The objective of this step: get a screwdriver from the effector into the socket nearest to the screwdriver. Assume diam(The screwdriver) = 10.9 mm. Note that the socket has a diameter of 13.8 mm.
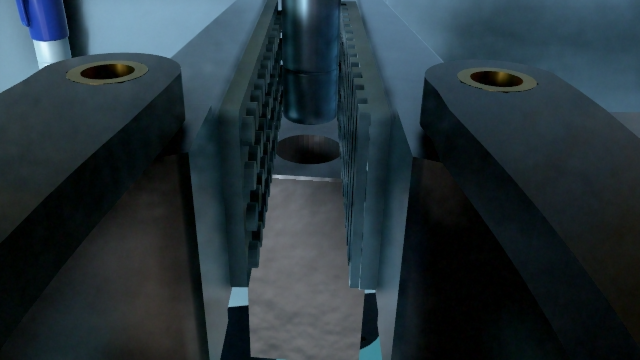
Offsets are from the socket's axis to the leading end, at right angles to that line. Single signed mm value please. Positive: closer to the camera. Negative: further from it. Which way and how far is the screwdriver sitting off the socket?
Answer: -3
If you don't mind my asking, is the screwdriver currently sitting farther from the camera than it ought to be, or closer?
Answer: farther
